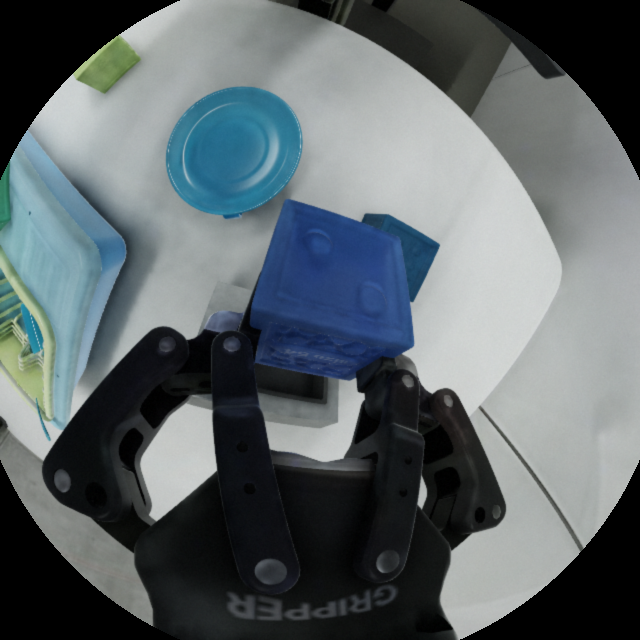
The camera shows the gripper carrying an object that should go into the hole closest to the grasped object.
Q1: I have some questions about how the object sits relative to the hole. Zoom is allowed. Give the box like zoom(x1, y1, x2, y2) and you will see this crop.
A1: zoom(150, 190, 430, 470)
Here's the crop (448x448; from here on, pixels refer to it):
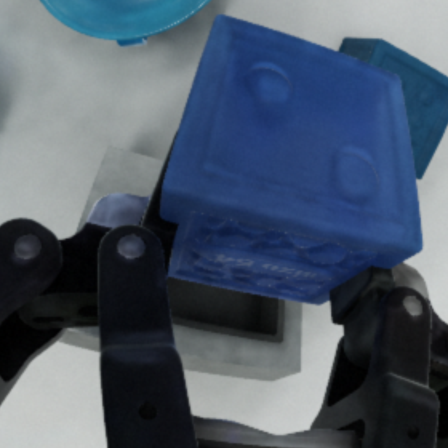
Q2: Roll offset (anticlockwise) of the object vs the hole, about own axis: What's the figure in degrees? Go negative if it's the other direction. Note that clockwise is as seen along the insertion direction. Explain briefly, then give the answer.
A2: Across its leading end, its midline runs from x=171, y=196 to x=323, y=231
Matched to the hole, that would run from x=171, y=197 to x=323, y=231
So it's rolled about 0°
So: 0
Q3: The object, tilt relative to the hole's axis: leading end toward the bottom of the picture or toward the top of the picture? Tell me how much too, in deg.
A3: Up, 6°
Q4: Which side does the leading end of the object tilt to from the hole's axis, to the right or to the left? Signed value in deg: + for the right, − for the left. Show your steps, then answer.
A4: Leading end at x=250, y=214
50 mm back along its center line: x=308, y=122
If it were straight, that would be at x=323, y=110
The difference has a component of 16.5 px to the left
At about 4.02 px/mm, that's 16.5 / 4.02 = 4.1 mm
Its rear end leans asin(4.1 / 50) = 5° that way, so its leading end points to the right
So: 5
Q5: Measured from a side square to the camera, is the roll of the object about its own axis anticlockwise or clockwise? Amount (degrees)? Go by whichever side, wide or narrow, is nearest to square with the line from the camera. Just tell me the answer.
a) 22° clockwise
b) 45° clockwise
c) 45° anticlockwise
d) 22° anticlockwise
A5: d
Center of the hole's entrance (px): x=219, y=262
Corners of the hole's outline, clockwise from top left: x=168, y=192, x=281, y=222, x=277, y=335, x=143, y=310
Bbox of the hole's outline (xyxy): [143, 192, 281, 335]
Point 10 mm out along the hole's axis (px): x=226, y=252
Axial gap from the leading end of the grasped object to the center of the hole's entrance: 40.4 mm
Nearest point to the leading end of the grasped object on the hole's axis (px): x=253, y=214
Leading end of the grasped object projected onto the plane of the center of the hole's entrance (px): x=217, y=262
